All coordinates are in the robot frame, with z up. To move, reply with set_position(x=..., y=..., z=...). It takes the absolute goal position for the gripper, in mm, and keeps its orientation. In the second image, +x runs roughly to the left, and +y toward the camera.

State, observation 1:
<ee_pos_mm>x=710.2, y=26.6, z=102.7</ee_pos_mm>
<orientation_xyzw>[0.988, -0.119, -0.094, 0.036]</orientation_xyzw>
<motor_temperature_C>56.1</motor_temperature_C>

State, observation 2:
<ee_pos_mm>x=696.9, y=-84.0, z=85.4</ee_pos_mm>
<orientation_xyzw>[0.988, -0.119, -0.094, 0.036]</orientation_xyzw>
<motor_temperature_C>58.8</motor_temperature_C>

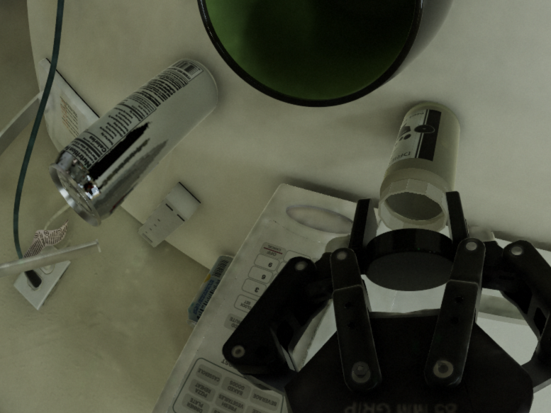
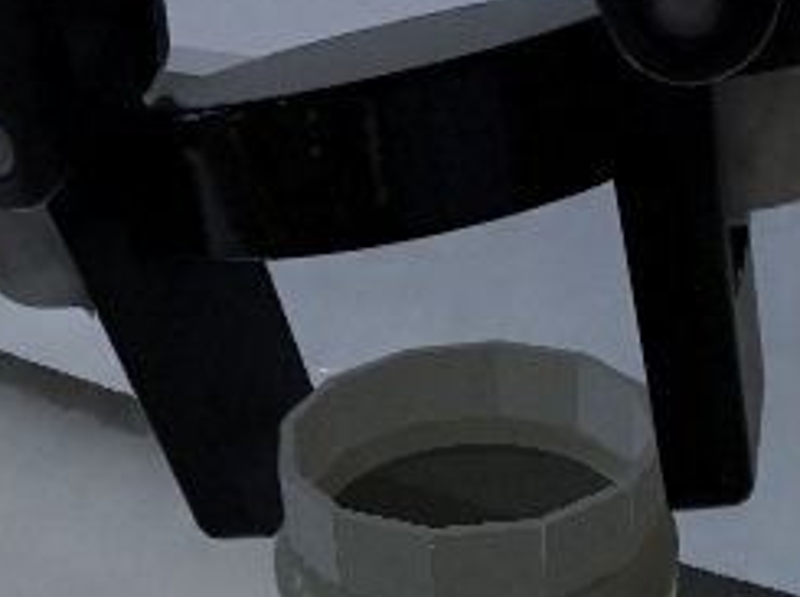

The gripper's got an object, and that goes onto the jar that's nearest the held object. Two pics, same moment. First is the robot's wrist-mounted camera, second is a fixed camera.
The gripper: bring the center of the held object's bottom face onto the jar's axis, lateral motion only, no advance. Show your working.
Now at x=696.9, y=-84.0, z=85.4
Move by x=-3.0, y=1.4, z=0.0
x: 696.9 - 3.0 = 693.9
y: -84.0 + 1.4 = -82.6
z: 85.4 + 0.0 = 85.4
Final answer: set_position(x=693.9, y=-82.6, z=85.4)
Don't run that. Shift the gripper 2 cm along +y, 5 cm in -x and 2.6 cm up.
set_position(x=646.9, y=-64.0, z=111.4)
